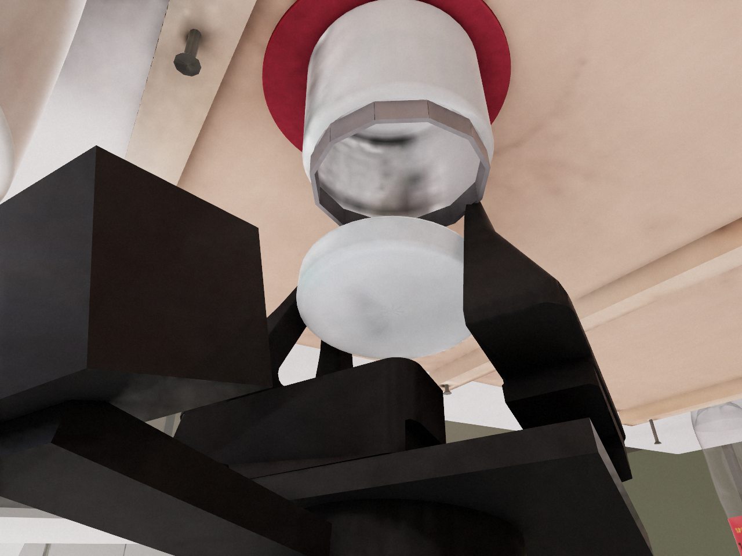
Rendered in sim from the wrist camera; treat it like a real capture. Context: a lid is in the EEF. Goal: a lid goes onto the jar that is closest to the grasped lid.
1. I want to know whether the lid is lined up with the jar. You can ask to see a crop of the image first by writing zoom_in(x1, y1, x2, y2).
zoom_in(230, 0, 590, 360)
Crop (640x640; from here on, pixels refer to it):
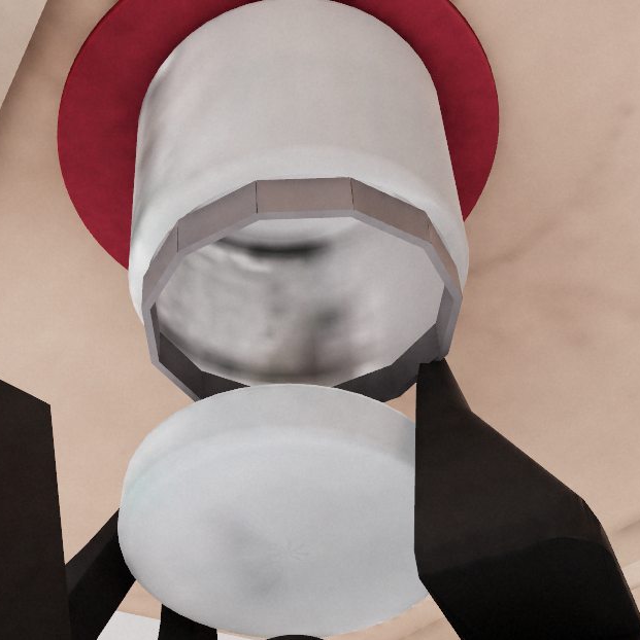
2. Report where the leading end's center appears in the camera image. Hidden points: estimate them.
(287, 505)
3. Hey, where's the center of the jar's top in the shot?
(300, 331)
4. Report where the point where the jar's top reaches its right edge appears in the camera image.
(461, 320)
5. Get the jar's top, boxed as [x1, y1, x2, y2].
[141, 208, 460, 422]
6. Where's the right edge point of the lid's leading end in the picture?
(454, 501)
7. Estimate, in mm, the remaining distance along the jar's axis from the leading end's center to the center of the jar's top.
19 mm
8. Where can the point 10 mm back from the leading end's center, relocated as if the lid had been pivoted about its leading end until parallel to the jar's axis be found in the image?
(290, 554)
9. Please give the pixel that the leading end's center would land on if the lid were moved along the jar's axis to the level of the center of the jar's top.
(283, 421)
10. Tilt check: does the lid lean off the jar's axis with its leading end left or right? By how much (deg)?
2° right
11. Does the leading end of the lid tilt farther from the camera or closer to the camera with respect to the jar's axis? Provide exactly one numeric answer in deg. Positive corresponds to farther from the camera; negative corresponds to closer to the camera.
10
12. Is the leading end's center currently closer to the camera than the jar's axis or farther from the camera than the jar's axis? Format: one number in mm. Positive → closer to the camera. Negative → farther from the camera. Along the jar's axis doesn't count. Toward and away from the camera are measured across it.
-26
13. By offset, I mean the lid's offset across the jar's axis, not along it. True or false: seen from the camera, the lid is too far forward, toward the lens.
False
